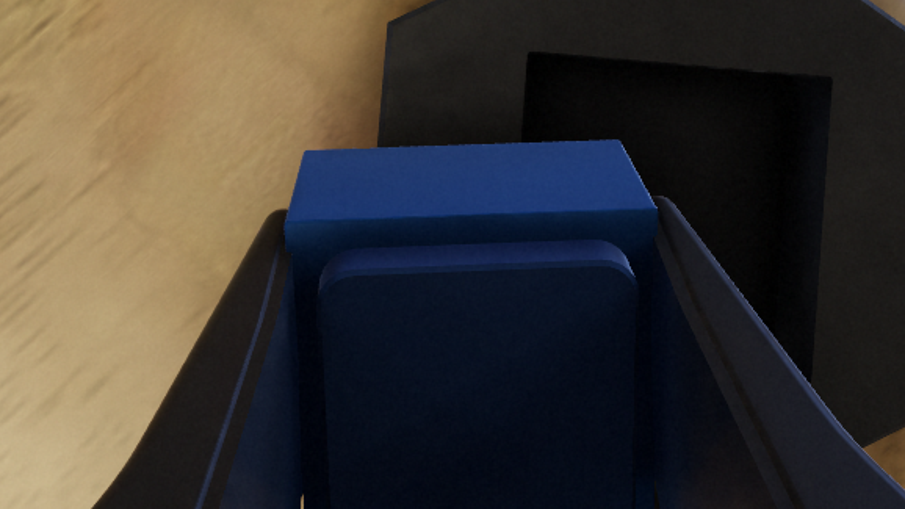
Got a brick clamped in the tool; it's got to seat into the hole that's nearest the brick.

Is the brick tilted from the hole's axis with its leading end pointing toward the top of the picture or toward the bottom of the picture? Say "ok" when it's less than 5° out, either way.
up

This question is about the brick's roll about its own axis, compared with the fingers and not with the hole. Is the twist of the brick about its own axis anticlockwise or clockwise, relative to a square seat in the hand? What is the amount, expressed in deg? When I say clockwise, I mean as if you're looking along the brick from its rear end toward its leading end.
0°

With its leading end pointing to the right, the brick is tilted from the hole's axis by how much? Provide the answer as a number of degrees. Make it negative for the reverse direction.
0

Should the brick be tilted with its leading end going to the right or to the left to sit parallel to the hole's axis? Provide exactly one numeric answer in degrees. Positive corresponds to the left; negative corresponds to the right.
0

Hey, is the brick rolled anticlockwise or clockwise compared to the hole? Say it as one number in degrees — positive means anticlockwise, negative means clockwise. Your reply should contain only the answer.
7

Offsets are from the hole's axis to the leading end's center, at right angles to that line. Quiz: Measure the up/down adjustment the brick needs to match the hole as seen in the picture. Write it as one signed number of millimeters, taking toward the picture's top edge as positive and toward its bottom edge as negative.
+5.5 mm

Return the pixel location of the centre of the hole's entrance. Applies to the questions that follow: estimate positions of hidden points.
[670, 218]

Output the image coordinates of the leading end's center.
[467, 290]

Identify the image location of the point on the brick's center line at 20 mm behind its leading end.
[479, 389]

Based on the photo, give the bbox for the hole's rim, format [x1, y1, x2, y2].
[502, 50, 835, 384]

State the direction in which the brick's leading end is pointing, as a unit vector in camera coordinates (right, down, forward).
[-0.06, -0.24, 0.97]

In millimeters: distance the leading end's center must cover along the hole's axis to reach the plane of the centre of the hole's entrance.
Can't tell exactly from nearly end-on: roughly 0 to 16 mm. A look from the side would settle it.

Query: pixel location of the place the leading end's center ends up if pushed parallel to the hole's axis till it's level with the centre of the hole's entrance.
[460, 268]

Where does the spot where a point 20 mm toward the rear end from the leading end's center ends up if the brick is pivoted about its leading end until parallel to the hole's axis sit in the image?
[480, 334]

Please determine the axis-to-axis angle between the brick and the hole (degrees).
14°

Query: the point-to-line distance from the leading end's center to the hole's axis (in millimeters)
25.2 mm
